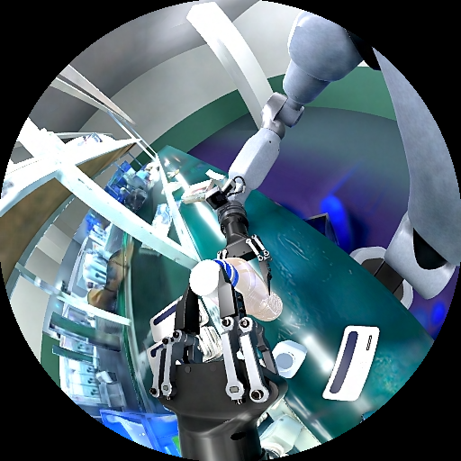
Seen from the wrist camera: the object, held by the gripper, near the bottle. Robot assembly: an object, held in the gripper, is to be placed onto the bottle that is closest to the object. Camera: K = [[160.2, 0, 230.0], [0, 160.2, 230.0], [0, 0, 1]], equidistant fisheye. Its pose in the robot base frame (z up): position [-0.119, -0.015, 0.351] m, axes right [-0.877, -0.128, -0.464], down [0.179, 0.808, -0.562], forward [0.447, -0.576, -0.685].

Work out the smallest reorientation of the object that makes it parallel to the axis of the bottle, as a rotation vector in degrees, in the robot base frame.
[4, 1, 0]
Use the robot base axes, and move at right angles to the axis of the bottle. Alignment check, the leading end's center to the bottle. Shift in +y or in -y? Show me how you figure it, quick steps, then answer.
Move down in the image ≈ -9.9 mm, along [0.48, 0.88, 0.00]
Move away from the camera ≈ 7.3 mm, along [0.88, -0.48, 0.00]
y: -9.9 × 0.88 + 7.3 × -0.48 = -12.2 mm
Answer: -y
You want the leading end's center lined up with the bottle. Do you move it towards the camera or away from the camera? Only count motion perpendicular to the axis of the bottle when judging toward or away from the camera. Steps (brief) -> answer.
Leading end at [212, 281], bottle at [213, 271]
Gap along the axis ≈ 2.0 mm
Pushed straight on, it lands at [213, 281]
Its miss has a component of 5.3 px towards the camera
Scale that way ≈ 0.73 px/mm
Offset = 5.3 / 0.73 = 7.3 mm
Answer: away
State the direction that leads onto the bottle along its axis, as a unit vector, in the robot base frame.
[0.00, 0.00, -1.00]
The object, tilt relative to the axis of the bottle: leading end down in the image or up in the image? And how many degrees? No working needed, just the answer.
up, 3 degrees
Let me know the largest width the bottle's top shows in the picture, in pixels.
28 px
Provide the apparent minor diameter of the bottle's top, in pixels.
21 px
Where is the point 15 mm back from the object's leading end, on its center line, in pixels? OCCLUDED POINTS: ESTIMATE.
[203, 276]
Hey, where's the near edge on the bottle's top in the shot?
[223, 276]
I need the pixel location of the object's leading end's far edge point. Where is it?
[201, 273]
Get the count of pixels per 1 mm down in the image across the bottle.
0.9
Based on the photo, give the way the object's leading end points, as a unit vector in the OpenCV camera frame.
[0.45, 0.51, 0.73]
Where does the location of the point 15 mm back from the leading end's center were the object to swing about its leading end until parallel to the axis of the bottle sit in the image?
[203, 275]
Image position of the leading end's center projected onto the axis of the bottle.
[212, 270]
